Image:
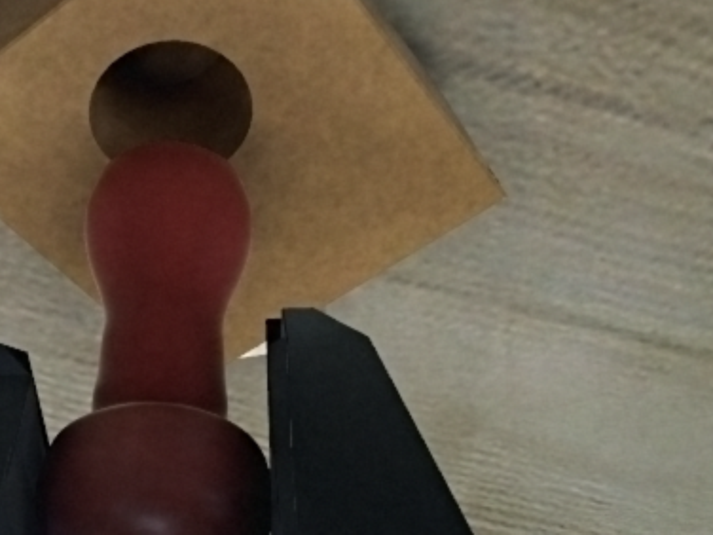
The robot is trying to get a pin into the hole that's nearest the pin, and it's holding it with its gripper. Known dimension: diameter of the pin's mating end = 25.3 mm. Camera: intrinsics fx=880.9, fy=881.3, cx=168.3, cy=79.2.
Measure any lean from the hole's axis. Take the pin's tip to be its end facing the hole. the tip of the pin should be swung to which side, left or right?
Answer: left
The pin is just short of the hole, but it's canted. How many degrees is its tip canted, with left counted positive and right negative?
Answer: -6°
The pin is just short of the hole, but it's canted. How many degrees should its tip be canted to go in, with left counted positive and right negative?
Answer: +6°
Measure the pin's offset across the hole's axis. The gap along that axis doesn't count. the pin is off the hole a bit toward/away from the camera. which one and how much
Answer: away, 9.1 mm
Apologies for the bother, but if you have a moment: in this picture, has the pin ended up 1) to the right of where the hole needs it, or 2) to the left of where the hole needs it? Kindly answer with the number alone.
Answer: 2
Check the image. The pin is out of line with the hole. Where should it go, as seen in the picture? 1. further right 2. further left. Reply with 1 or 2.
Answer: 1
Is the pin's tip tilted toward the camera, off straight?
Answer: Yes.
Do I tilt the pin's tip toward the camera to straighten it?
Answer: No.
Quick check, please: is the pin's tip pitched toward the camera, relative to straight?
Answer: Yes
